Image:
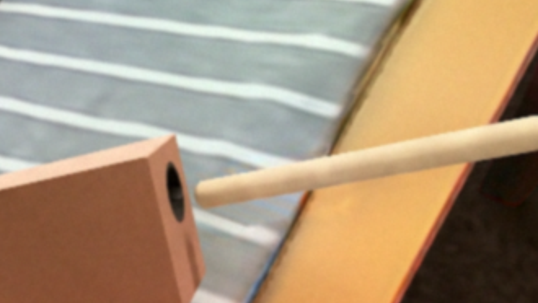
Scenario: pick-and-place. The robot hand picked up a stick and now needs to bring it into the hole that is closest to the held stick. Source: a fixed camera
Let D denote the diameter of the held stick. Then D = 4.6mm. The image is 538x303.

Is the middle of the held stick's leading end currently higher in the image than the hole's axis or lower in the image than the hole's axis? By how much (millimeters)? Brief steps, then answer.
Leading end at (196, 196), hole at (175, 192)
Gap along the axis ≈ 3.0 mm
Pushed straight in, it lands at (179, 199)
Its miss has a component of 7.9 px toward the bottom of the picture
Scale that way ≈ 5.92 px/mm
Offset = 7.9 / 5.92 = 1.3 mm
Final answer: 1.3 mm lower
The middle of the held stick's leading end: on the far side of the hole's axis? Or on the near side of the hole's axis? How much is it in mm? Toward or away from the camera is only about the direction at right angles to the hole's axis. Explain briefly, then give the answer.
Leading end at (196, 196), hole at (175, 192)
Gap along the axis ≈ 3.0 mm
Pushed straight in, it lands at (179, 199)
Its miss has a component of 2.1 px to the far side
Scale that way ≈ 1.51 px/mm
Offset = 2.1 / 1.51 = 1.4 mm
Final answer: 1.4 mm to the far side
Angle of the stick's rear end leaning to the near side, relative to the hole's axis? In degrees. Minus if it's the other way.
1
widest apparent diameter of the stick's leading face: 27 px
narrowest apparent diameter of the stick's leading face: 7 px
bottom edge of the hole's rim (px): (180, 218)
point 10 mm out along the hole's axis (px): (236, 180)
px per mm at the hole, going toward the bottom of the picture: 6.0
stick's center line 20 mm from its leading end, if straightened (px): (325, 171)
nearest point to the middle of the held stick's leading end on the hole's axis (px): (193, 188)
